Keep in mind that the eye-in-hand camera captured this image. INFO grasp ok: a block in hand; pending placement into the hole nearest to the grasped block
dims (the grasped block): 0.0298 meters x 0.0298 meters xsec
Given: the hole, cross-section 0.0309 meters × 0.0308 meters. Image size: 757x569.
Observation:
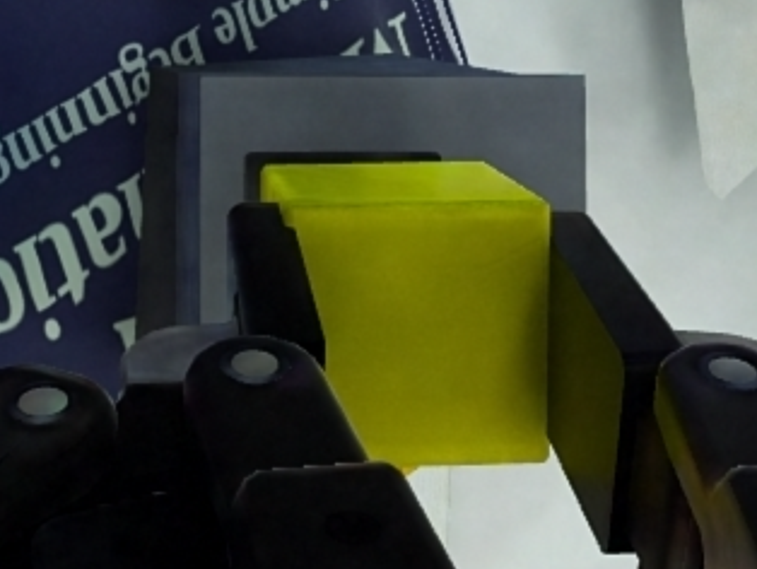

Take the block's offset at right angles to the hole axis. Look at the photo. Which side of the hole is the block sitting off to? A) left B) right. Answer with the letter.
A
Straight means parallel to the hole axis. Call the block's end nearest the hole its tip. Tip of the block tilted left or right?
Right
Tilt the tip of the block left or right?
Left
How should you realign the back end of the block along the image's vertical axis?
Tilt it up
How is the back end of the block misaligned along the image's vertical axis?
Tilted down
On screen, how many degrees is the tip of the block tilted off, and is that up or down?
5°, up
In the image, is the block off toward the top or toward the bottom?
Top
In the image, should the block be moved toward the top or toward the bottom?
Bottom
